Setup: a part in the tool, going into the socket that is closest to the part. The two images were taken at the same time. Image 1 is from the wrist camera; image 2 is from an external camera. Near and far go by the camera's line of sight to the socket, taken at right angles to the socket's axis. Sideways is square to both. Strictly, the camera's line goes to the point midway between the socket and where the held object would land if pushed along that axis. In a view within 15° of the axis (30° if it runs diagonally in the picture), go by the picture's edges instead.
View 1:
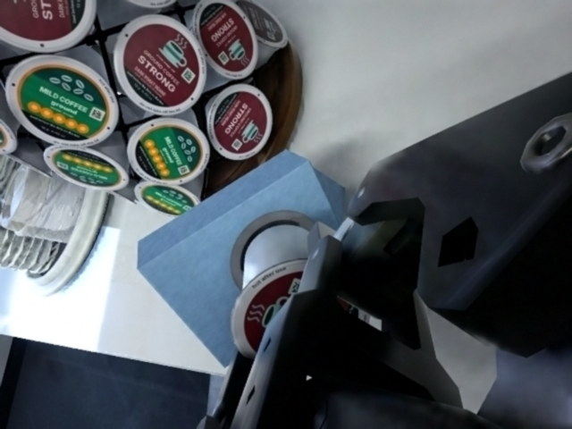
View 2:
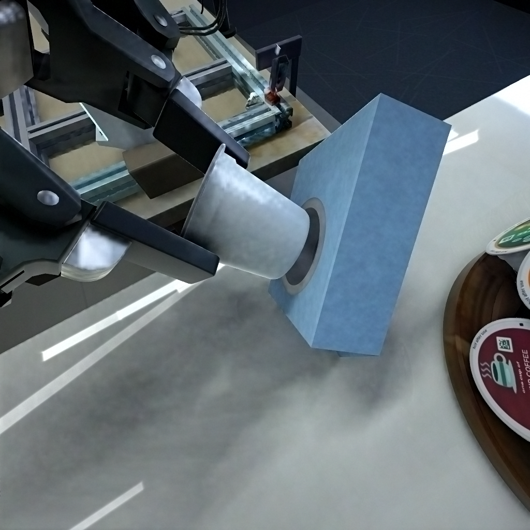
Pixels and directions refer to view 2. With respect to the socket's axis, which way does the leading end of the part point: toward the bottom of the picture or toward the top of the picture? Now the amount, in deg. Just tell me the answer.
11.9° down
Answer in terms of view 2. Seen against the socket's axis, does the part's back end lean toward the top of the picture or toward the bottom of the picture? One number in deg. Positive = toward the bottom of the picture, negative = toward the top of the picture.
-11.9
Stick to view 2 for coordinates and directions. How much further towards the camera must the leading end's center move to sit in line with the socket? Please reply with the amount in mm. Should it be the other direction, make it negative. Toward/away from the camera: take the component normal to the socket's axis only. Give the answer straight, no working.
-3.2
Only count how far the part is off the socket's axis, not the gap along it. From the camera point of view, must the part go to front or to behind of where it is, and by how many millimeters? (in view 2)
To behind, 3.2 mm
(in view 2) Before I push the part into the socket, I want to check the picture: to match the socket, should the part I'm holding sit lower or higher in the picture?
higher
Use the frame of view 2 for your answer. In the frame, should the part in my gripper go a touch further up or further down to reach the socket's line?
up
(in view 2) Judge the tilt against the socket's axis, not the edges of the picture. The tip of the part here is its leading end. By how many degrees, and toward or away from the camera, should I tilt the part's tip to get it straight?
3.2 degrees, toward the camera.
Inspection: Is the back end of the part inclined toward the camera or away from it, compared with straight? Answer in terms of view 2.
The back end is inclined 3.2° toward the camera.
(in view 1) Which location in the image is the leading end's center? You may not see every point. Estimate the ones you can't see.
(283, 258)
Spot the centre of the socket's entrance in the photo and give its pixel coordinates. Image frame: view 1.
(279, 258)
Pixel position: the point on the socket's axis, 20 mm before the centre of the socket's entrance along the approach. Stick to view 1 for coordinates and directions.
(295, 277)
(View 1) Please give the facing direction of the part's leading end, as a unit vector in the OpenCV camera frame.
[-0.15, -0.38, 0.91]
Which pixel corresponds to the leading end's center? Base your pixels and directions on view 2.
(287, 245)
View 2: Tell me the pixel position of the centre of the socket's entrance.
(299, 246)
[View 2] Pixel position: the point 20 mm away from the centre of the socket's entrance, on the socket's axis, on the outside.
(261, 237)
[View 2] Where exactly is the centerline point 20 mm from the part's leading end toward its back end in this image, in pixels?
(250, 227)
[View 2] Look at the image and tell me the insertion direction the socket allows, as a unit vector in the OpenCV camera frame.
[0.95, 0.20, 0.23]
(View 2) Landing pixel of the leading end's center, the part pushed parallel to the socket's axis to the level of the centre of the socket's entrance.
(301, 248)
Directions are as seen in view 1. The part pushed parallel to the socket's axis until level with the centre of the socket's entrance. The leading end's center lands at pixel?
(278, 252)
